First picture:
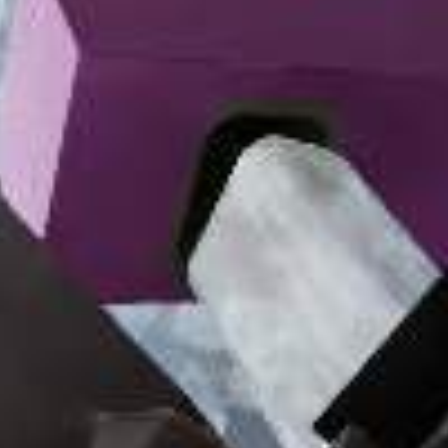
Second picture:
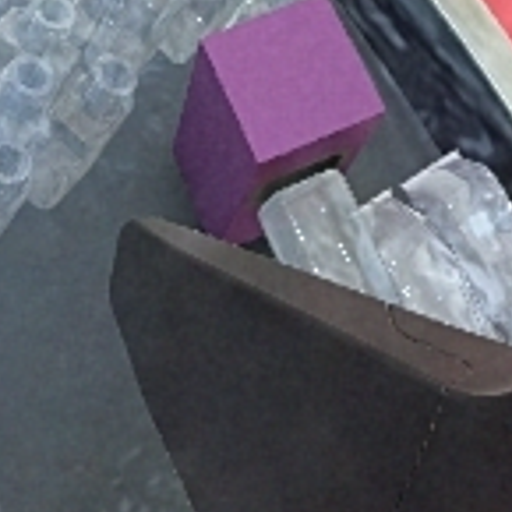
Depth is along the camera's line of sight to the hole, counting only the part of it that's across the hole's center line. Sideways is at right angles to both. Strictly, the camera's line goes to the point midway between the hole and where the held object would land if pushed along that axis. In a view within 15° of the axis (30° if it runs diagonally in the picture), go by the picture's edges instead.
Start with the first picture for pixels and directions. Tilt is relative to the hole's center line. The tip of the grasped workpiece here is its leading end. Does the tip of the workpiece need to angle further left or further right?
Further right
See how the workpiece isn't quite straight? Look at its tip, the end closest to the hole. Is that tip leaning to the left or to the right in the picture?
Left
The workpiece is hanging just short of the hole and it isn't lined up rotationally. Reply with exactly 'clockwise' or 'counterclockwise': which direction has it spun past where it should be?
clockwise
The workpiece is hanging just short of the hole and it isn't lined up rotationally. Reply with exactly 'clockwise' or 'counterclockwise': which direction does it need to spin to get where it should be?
counterclockwise
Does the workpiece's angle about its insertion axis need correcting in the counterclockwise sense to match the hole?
Yes.
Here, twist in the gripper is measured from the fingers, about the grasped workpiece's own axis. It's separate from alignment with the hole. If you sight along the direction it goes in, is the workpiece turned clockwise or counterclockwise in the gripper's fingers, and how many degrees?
Counterclockwise, 14 degrees
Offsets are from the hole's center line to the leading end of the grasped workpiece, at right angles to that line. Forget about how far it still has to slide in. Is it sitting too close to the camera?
No
